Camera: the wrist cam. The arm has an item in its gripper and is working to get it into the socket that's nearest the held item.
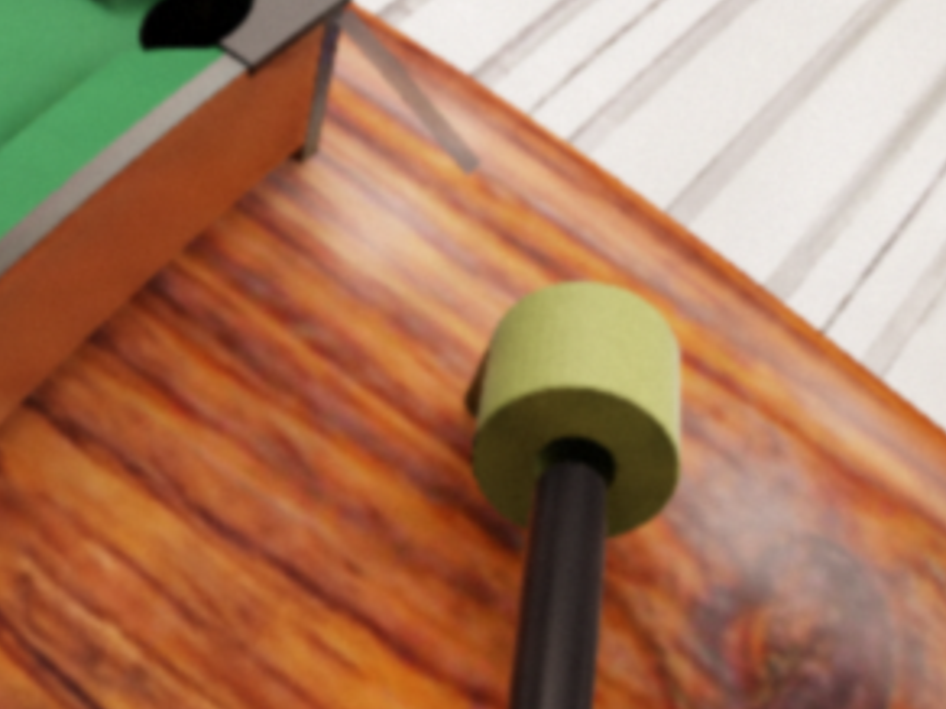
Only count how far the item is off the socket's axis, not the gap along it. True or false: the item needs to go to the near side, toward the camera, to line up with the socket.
False
